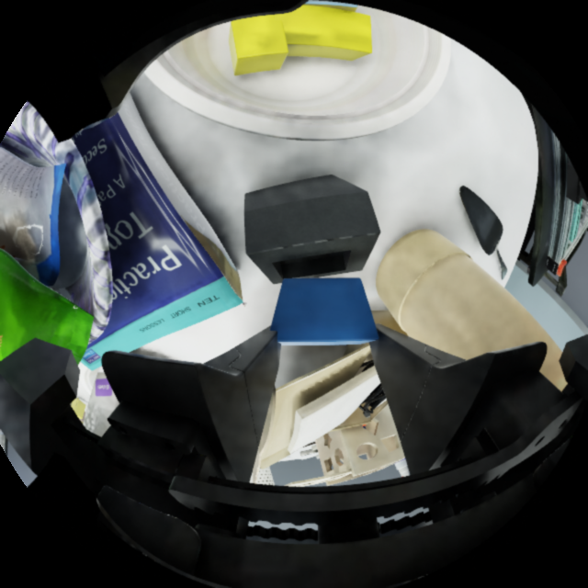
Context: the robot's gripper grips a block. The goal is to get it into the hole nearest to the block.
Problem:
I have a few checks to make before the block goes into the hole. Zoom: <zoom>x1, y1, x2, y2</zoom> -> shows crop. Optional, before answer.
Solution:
<zoom>230, 200, 440, 410</zoom>
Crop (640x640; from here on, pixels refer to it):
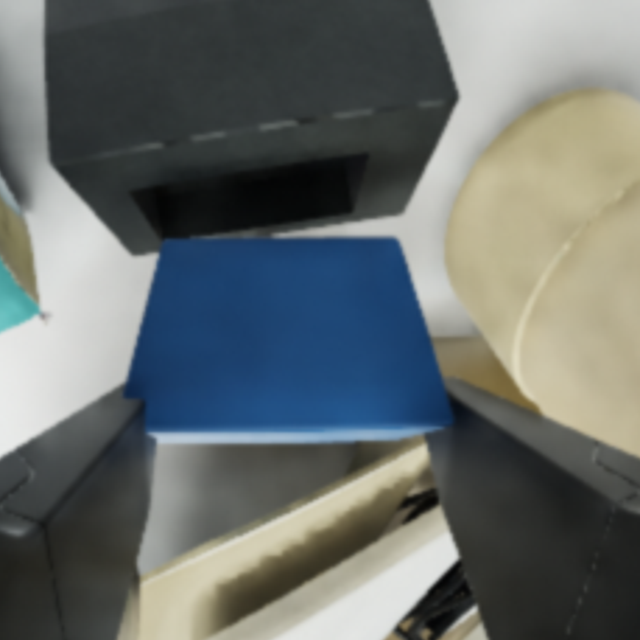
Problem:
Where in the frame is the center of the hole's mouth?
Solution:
(253, 202)
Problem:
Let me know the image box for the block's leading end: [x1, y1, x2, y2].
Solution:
[159, 234, 401, 294]
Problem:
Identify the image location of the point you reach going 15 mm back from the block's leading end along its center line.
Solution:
(278, 355)
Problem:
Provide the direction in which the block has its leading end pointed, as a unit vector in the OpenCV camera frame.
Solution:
[0.00, -0.96, 0.27]
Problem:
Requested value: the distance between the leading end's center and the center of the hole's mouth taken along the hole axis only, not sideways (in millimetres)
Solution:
16.1
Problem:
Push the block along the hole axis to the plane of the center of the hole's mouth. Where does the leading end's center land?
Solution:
(261, 180)
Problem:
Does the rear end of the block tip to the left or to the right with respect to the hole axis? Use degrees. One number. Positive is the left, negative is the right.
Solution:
+6.9
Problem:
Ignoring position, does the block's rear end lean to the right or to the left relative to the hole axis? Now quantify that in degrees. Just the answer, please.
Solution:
6.9 degrees left
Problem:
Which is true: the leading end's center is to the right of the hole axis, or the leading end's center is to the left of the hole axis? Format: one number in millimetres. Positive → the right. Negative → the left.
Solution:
+2.1
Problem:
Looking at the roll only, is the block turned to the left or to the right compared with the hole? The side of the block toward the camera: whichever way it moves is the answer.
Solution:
right
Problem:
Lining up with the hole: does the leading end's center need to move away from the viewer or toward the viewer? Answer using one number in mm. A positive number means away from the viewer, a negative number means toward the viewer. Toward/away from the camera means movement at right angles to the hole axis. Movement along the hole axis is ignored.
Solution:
+11.2
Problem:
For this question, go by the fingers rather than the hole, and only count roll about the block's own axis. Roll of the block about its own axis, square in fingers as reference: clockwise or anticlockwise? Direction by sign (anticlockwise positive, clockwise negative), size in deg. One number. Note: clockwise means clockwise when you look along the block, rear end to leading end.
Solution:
+0.3
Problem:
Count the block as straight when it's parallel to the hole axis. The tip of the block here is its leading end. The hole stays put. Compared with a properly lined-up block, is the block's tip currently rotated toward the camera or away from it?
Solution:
The tip is rotated 3.9° away from the camera.
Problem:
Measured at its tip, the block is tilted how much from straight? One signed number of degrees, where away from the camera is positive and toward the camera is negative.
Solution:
+3.9°
